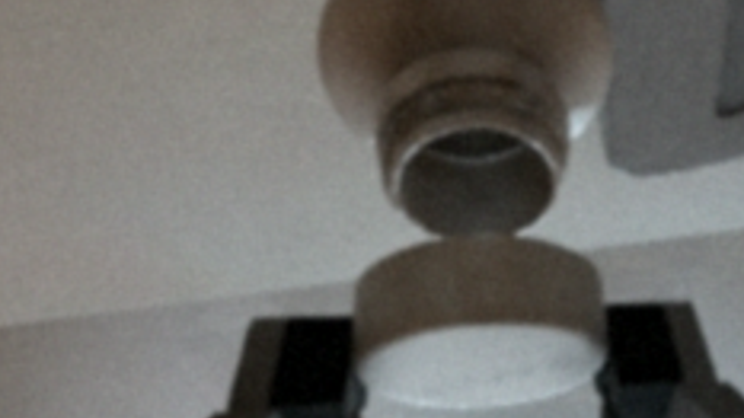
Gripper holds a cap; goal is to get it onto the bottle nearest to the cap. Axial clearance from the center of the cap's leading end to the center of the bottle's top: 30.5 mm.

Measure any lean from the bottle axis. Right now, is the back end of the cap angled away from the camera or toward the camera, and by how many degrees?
Away from the camera, 12.0 degrees

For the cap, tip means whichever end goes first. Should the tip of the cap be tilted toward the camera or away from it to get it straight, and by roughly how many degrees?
Away from the camera, 12.0°

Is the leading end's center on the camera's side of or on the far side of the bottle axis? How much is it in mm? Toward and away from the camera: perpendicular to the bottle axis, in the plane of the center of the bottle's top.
camera's side, 6.5 mm

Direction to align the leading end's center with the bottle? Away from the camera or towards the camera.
away

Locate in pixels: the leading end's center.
x=481, y=293

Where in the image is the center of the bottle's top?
x=477, y=189

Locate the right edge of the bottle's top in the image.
x=563, y=185

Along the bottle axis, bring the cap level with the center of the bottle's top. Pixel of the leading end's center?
x=474, y=164

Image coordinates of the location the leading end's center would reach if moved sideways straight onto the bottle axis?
x=485, y=317
